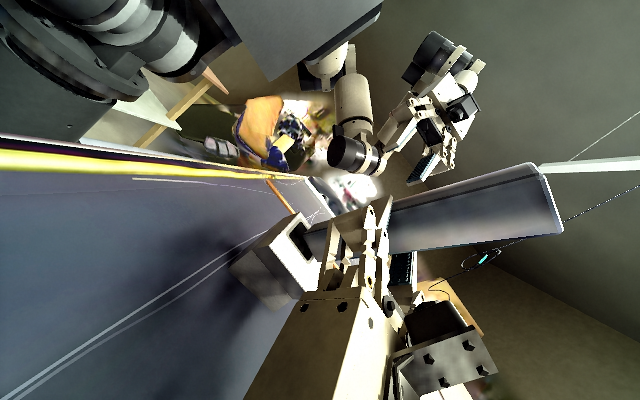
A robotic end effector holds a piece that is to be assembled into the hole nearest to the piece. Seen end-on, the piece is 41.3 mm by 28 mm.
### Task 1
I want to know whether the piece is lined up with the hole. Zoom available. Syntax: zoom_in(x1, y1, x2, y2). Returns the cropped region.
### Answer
zoom_in(250, 160, 430, 340)
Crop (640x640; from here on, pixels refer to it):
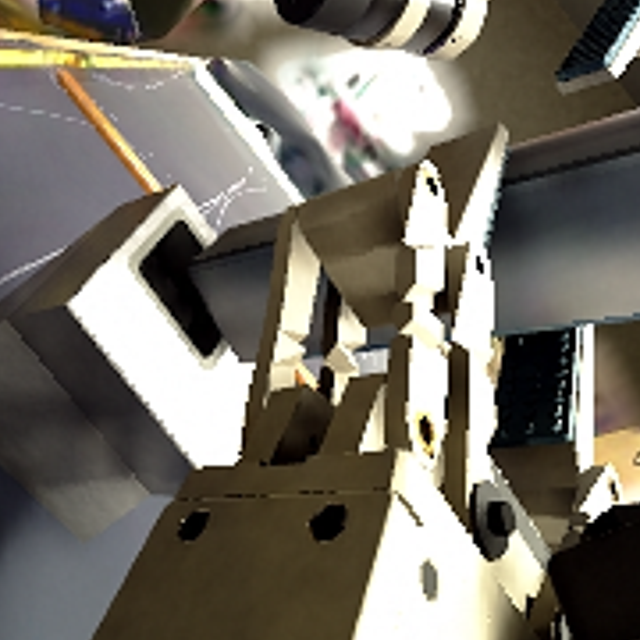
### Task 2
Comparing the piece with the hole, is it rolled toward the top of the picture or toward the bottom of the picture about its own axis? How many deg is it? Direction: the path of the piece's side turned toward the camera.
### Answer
Up, 7°
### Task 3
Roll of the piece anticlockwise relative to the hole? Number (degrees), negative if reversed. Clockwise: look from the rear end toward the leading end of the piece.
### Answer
-7
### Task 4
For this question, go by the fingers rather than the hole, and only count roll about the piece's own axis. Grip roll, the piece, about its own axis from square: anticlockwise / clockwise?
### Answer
Clockwise
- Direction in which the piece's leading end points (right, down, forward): [-0.72, 0.28, 0.64]
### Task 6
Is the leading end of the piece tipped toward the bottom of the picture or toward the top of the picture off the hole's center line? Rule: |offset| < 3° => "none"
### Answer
none
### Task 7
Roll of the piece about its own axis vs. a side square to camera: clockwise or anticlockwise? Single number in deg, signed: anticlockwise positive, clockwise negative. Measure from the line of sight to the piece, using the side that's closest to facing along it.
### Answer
26
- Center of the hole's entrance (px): x=193, y=287
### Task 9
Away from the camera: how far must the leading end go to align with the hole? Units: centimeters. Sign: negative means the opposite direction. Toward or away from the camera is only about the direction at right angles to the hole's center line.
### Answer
-1.08
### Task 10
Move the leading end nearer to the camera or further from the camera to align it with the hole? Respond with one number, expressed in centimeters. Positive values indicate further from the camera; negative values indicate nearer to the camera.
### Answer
-1.08
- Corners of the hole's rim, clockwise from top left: x=181, y=215, x=245, y=305, x=206, y=362, x=135, y=267
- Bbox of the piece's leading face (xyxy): [182, 229, 276, 367]
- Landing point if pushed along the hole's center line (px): x=218, y=298
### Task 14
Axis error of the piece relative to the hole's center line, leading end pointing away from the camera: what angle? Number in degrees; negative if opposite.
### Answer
-1
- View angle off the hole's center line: 42°
